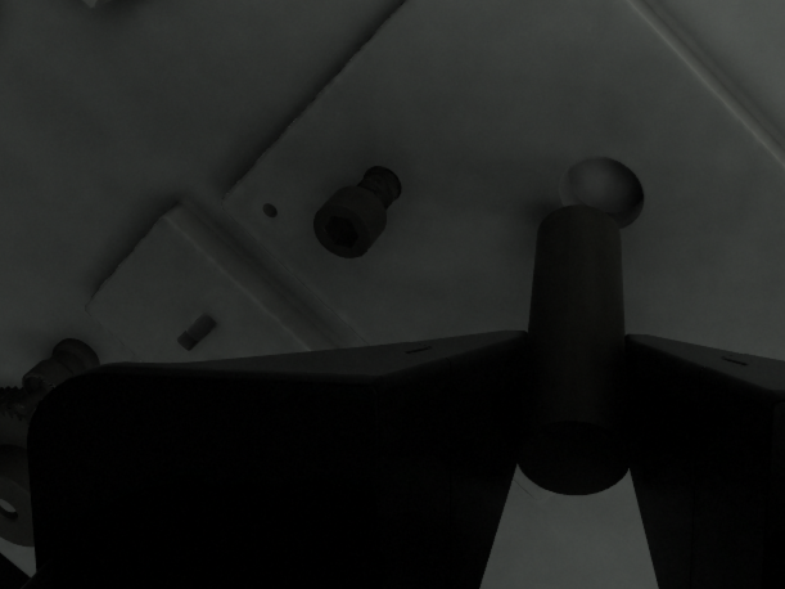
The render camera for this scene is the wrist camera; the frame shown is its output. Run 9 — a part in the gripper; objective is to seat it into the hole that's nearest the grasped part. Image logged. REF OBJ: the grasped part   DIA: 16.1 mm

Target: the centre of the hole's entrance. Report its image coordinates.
(601, 194)
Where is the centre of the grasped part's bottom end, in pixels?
(578, 236)
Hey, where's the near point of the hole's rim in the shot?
(614, 160)
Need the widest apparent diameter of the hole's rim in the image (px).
85
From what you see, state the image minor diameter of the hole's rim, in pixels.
71
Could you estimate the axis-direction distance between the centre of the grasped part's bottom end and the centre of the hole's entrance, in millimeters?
12.1
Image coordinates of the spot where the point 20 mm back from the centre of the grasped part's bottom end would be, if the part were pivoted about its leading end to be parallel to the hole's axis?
(553, 300)
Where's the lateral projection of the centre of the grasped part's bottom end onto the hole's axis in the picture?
(588, 226)
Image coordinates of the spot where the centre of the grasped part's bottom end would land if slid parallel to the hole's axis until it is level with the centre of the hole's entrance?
(591, 204)
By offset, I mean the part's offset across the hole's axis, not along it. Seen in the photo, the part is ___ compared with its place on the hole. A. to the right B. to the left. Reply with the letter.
B
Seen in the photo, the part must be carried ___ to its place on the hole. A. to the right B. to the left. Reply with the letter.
A
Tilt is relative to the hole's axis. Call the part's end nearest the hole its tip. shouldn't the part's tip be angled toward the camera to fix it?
no
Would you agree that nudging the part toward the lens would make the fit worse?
No
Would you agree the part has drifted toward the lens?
No
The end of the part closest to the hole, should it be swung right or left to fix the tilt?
It should be swung right.
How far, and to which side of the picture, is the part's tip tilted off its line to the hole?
13° to the left
